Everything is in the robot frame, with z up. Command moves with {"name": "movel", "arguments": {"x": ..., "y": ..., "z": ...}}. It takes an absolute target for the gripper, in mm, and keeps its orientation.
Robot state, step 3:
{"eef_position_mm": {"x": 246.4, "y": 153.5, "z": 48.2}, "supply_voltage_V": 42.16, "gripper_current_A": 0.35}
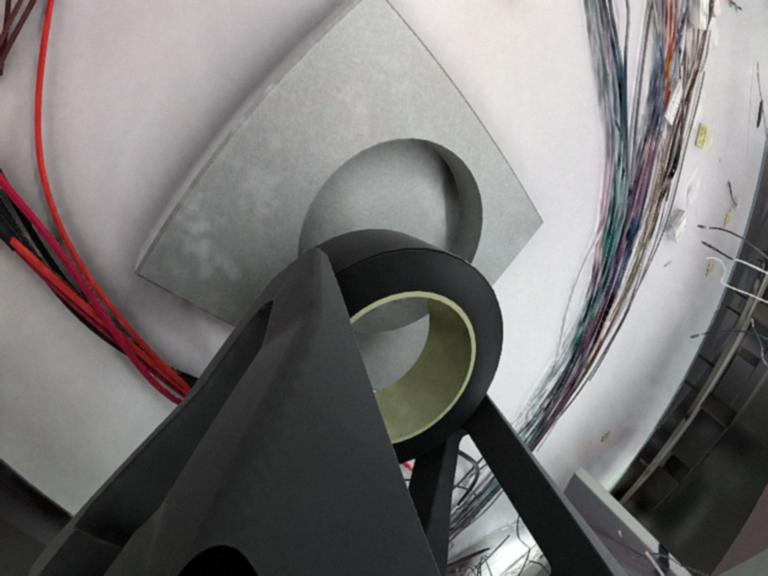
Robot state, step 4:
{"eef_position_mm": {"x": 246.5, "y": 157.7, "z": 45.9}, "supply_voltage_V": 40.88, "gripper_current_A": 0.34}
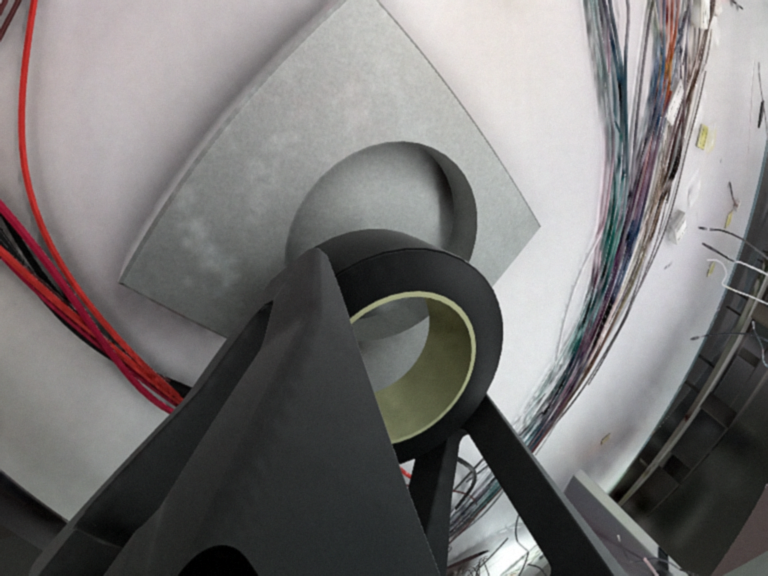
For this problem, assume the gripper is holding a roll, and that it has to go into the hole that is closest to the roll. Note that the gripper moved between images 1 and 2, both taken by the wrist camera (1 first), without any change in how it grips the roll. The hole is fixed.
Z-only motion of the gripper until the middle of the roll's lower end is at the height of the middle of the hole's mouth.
{"name": "movel", "arguments": {"x": 246.5, "y": 157.7, "z": 33.4}}

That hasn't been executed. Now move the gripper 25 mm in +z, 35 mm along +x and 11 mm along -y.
{"name": "movel", "arguments": {"x": 281.5, "y": 146.7, "z": 70.9}}
